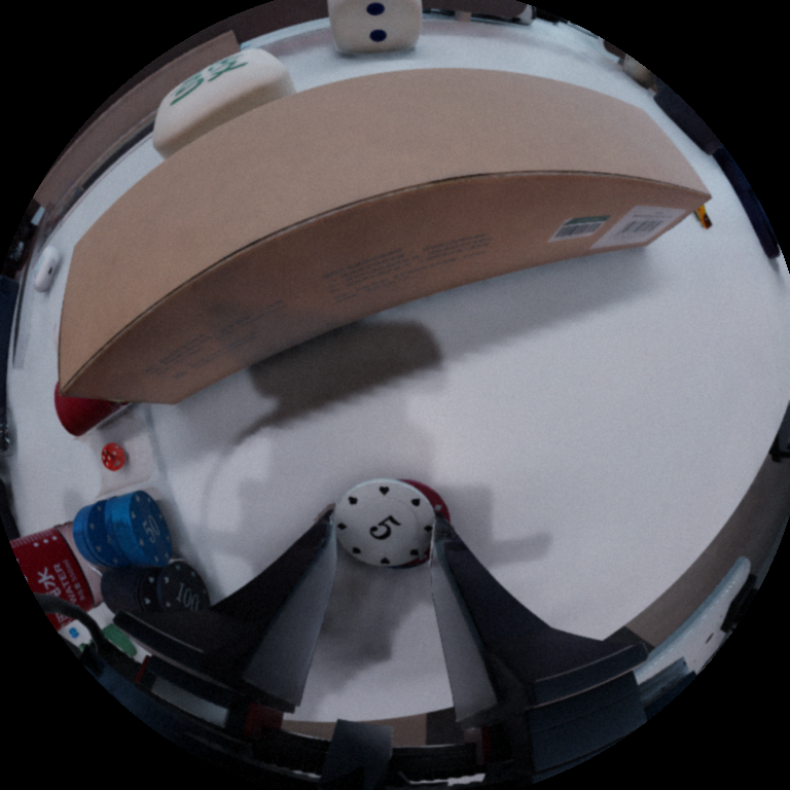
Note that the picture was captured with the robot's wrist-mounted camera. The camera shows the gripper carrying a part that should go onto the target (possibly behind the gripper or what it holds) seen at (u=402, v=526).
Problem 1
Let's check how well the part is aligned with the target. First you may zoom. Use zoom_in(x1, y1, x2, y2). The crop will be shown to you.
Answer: zoom_in(280, 400, 510, 630)
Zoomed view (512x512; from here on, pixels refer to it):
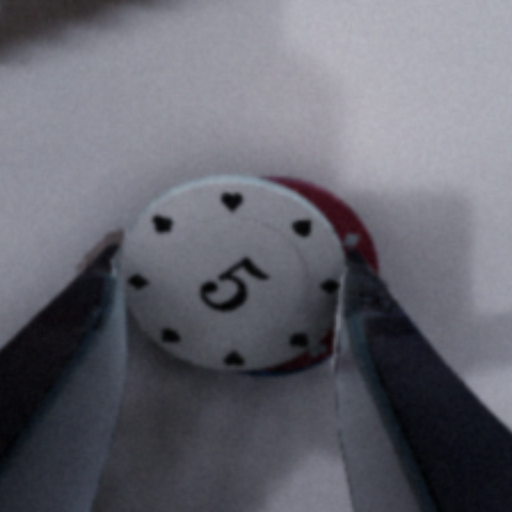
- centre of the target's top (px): (271, 282)
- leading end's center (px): (233, 276)
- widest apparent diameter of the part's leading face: 223 px
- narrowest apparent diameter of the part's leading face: 187 px
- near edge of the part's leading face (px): (233, 174)
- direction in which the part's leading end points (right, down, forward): [0.03, -0.08, 1.00]
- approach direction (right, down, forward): [0.00, 0.04, 1.00]
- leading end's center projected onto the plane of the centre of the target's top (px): (233, 270)

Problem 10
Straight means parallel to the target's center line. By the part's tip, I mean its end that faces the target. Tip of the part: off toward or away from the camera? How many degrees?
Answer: Toward, 7°

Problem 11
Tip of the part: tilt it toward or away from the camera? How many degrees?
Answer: Away, 7°

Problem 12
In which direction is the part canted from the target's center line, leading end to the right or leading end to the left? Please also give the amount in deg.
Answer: right, 1°

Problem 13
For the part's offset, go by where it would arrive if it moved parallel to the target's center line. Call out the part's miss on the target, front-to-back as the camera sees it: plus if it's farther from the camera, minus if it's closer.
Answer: -2 mm

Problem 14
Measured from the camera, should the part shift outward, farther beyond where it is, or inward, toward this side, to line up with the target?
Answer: Outward

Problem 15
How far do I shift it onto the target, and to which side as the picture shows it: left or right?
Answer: 7 mm to the right
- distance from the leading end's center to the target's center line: 7 mm
